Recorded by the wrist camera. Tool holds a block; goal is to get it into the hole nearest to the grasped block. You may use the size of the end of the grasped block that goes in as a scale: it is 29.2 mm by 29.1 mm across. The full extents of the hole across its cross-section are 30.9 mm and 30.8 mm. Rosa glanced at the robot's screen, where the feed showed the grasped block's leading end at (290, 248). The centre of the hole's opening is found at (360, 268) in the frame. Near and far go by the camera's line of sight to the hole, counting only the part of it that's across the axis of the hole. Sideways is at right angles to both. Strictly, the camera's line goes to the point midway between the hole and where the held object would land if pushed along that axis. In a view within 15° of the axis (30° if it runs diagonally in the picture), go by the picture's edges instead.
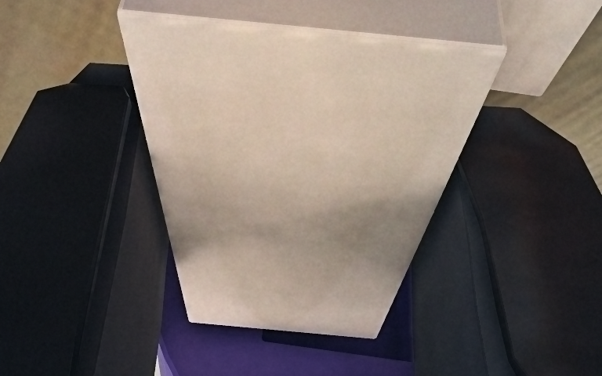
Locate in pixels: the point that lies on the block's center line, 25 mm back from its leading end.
(298, 161)
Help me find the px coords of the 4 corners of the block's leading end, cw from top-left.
(215, 168), (377, 183), (376, 340), (187, 323)
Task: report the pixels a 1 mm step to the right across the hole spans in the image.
5.8
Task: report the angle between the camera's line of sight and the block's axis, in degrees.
28°
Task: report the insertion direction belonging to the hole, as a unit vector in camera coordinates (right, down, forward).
[-0.14, 0.53, 0.84]
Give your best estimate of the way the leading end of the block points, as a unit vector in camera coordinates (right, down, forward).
[-0.06, 0.54, 0.84]
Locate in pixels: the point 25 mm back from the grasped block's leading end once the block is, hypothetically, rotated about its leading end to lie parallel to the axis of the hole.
(313, 163)
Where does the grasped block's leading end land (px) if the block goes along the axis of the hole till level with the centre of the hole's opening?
(286, 259)
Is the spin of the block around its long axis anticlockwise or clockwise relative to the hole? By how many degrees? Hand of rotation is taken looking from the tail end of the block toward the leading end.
Anticlockwise, 1°
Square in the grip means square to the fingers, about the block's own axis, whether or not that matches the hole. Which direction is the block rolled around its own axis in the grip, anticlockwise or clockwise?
Clockwise
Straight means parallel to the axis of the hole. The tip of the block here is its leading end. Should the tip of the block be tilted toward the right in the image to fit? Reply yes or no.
no
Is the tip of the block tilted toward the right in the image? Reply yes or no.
yes
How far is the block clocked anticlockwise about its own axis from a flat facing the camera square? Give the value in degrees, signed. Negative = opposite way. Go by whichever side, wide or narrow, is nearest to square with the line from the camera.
0
